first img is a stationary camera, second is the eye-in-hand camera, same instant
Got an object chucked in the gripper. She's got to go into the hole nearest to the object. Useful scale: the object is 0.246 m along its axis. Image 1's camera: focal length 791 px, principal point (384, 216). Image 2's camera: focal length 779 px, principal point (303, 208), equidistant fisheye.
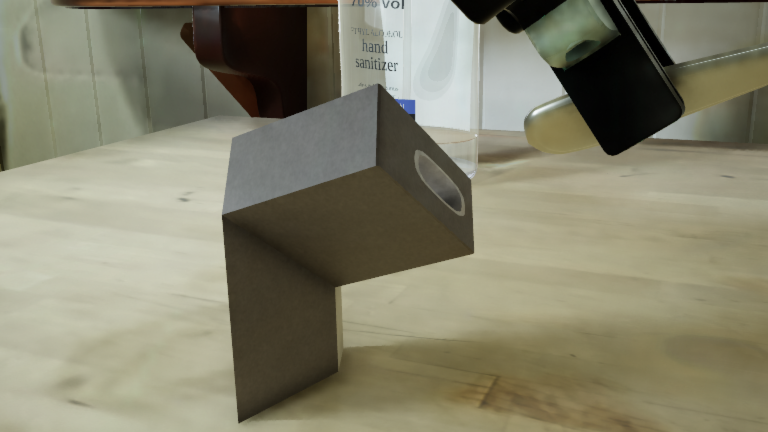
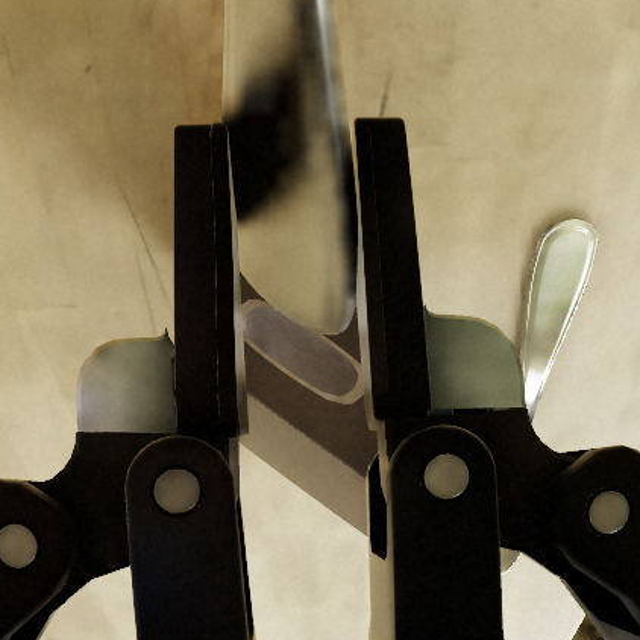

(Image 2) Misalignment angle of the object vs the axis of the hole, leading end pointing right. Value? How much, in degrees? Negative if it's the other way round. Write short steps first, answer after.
Leading end at (293, 309)
50 mm back along its center line: (281, 106)
If it were straight, that would be at (273, 107)
The difference has a component of 8.4 px right
At about 8.74 px/mm, that's 8.4 / 8.74 = 1.0 mm
Its tail end leans asin(1.0 / 50) = 1° that way, so its leading end points left
Final answer: -1
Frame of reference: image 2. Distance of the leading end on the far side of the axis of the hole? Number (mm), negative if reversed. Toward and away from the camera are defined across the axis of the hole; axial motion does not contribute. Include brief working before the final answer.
Image 2: leading end at (293, 309), hole at (299, 350)
Image 1: leading end at (527, 137), hole at (441, 184)
Let g be the gap along the axis, d the offset away from image 2's camera, and s the offset to the right in image 2
s ≈ -0.2 mm
In image 2 it looks 6.9 mm out along the axis: 0.41 g + 0.91 d = 6.9
In image 1 it looks 27.0 mm out along the axis: 0.92 g + 0.06 d - 0.38 s = 27.0
Solving: g = 29.6 mm, d = -5.8 mm
Final answer: -5.8
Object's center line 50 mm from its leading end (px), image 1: (714, 81)
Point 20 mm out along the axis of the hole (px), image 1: (502, 166)
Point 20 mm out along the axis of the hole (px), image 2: (294, 305)
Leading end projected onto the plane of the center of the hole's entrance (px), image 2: (300, 376)
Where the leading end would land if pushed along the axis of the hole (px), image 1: (434, 165)
